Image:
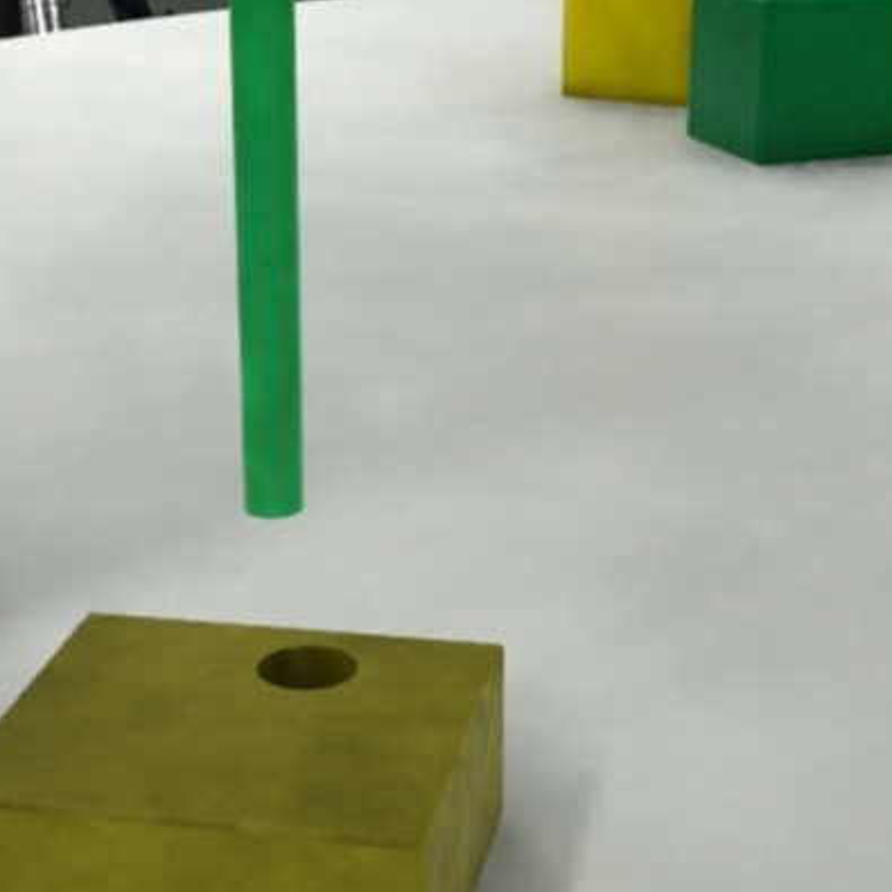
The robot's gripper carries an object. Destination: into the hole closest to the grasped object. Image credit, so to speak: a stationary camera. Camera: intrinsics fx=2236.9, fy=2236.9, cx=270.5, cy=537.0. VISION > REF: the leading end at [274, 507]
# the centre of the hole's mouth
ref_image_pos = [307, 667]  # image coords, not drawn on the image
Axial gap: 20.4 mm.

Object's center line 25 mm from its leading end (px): [268, 310]
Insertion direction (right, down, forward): [0.03, 0.93, 0.36]
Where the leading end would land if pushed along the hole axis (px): [278, 658]
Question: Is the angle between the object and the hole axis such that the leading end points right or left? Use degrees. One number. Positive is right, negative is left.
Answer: 0
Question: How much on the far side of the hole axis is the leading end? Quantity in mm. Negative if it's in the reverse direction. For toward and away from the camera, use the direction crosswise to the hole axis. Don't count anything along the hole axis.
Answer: 3.1
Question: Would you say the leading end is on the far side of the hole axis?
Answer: Yes
